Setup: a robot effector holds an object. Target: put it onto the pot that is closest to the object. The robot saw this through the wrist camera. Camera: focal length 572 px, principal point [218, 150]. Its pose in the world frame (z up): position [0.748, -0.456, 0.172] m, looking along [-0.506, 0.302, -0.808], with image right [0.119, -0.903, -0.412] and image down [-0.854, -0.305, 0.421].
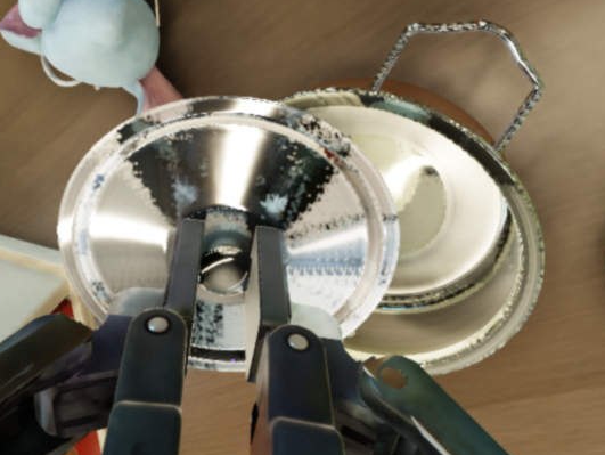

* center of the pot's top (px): [351, 248]
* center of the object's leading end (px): [226, 248]
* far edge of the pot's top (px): [287, 346]
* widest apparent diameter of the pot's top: 356 px
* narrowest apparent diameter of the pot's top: 276 px
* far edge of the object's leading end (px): [179, 358]
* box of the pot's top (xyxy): [200, 90, 544, 379]
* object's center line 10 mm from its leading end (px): [225, 271]
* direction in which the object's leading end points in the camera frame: [0.05, -0.47, 0.88]
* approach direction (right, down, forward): [0.41, -0.42, 0.81]
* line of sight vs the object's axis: 38 deg
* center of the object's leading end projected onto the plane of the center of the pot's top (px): [248, 218]
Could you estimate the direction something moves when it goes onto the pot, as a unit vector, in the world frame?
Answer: [0.00, 0.00, -1.00]
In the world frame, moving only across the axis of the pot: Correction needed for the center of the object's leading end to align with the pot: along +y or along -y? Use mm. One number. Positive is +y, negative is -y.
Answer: -33
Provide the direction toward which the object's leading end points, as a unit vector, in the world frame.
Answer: [-0.04, 0.37, -0.93]
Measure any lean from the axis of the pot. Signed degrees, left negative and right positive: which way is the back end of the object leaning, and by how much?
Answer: +21°
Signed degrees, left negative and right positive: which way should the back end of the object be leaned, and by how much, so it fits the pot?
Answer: -21°
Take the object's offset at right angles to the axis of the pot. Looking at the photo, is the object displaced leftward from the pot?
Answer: Yes
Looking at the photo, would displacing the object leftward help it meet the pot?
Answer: No
